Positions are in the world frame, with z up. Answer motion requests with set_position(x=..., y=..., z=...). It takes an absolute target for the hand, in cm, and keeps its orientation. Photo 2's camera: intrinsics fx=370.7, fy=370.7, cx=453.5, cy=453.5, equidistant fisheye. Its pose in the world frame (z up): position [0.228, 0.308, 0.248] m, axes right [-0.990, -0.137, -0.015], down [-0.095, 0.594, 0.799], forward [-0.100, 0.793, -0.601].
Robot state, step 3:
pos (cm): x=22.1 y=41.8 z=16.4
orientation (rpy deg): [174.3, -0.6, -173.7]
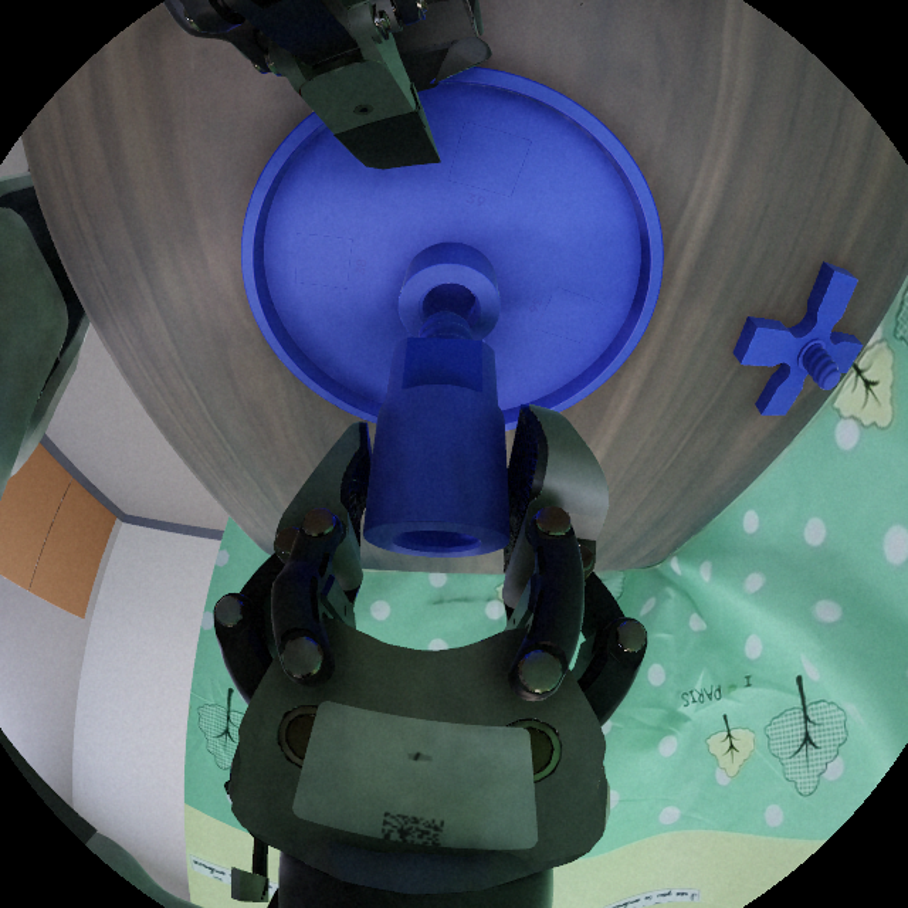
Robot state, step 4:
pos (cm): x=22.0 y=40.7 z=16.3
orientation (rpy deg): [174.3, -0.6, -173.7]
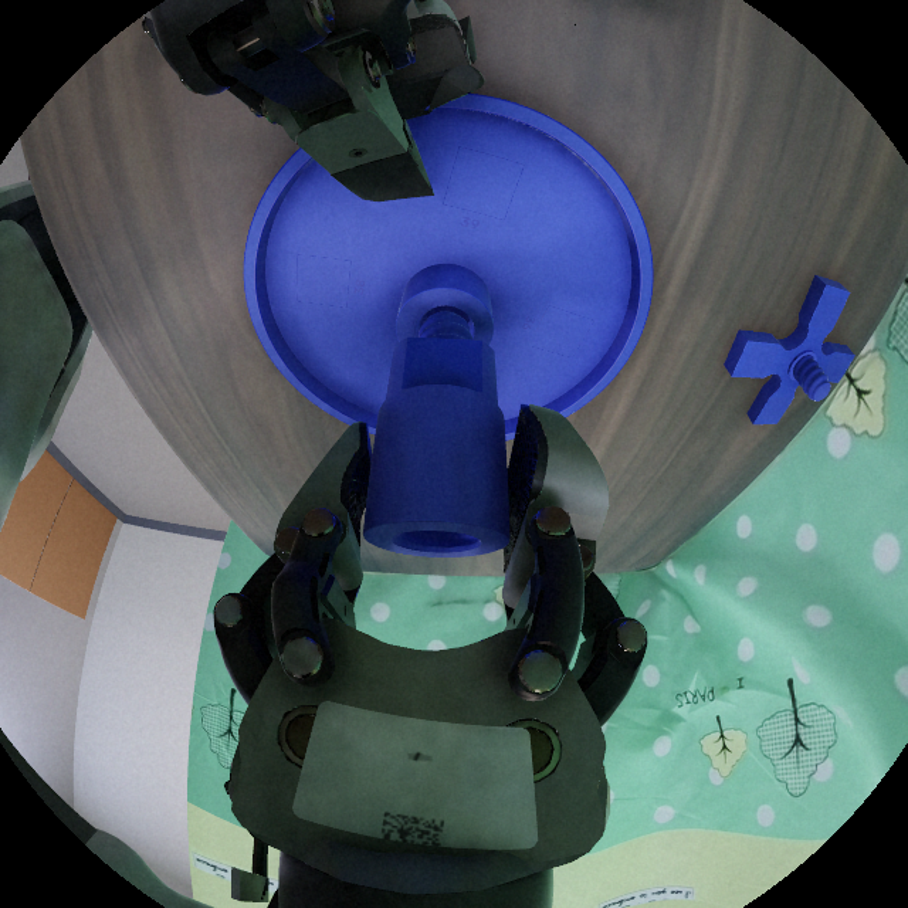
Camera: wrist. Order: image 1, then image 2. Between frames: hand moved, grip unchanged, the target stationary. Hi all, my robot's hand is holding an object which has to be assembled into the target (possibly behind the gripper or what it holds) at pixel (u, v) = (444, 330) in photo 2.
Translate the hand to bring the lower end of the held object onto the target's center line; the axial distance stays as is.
set_position(x=22.0, y=41.3, z=16.3)
